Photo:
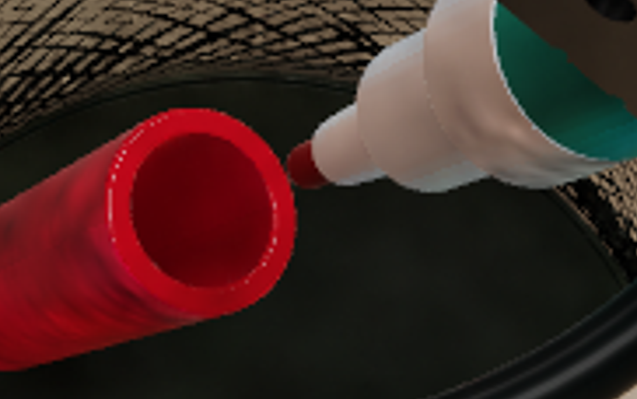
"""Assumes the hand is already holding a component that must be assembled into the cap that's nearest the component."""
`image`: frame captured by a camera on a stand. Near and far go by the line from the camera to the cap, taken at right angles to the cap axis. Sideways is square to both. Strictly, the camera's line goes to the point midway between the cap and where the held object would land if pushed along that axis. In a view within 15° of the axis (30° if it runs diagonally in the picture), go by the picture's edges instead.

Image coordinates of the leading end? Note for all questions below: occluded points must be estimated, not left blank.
[300, 170]

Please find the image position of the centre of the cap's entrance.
[203, 210]

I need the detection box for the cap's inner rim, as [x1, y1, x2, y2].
[132, 133, 272, 288]

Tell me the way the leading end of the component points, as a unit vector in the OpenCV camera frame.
[-0.51, 0.09, 0.86]

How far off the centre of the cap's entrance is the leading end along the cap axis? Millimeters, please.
11.1 mm

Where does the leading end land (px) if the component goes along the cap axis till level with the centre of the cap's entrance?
[237, 196]

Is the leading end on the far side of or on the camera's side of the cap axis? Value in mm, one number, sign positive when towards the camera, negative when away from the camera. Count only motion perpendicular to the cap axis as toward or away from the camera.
-3.3

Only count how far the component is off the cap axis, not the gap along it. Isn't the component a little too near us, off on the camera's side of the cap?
No

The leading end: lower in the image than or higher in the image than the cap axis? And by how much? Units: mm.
0.0 mm

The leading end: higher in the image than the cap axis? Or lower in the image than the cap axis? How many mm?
0.0 mm

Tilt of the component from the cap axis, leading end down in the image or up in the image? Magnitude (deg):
0°
